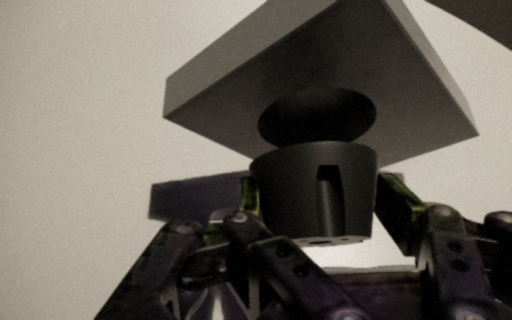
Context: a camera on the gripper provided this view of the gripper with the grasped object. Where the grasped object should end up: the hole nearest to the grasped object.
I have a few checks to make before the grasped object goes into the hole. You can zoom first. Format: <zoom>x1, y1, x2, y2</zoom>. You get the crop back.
<zoom>140, 10, 440, 310</zoom>
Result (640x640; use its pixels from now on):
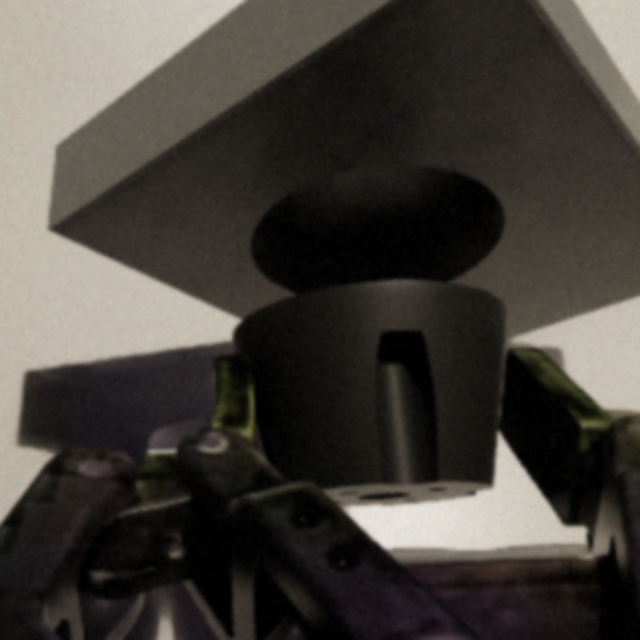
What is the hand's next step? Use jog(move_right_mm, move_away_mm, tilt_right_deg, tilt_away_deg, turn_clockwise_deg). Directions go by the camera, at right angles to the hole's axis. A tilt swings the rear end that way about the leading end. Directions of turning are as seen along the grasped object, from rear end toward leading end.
jog(4.6, 8.5, 1, -7, 0)
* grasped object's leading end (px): (366, 331)
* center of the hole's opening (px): (375, 243)
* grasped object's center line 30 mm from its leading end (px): (380, 460)
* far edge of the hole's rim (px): (381, 300)
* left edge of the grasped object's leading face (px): (235, 344)
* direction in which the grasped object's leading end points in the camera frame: [-0.05, -0.94, 0.33]
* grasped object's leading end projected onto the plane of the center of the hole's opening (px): (355, 228)
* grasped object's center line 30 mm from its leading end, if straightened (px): (380, 456)
